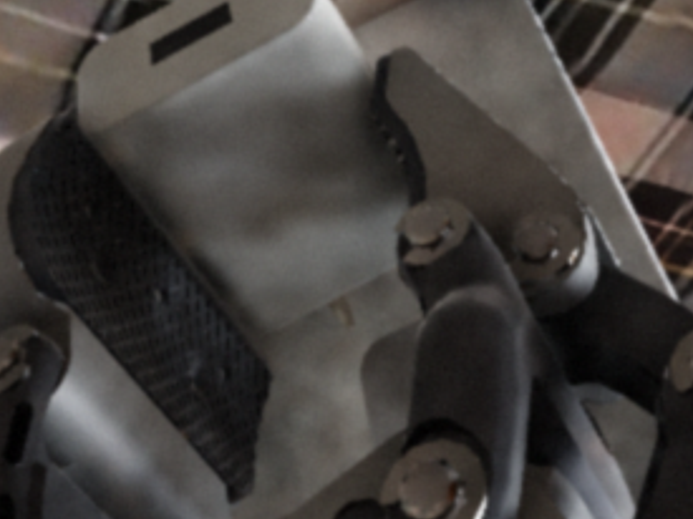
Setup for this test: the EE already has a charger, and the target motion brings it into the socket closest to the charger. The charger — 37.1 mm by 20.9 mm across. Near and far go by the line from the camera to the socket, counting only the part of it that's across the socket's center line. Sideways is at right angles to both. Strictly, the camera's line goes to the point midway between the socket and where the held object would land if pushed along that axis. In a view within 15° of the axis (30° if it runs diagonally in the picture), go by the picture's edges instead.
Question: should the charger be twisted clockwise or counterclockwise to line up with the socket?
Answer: clockwise

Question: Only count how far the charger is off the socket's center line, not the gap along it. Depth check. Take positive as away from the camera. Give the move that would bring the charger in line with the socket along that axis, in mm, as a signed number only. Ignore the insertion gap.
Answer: -19

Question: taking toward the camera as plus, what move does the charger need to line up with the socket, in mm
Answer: +19 mm

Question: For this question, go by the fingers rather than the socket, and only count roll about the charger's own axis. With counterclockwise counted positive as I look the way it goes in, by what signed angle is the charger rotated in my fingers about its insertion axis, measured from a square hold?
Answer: 7°

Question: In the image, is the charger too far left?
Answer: Yes

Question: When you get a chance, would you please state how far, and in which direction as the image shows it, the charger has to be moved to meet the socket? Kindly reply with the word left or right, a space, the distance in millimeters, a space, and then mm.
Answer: right 6 mm

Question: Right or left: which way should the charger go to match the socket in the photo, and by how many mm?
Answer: Right, 6 mm
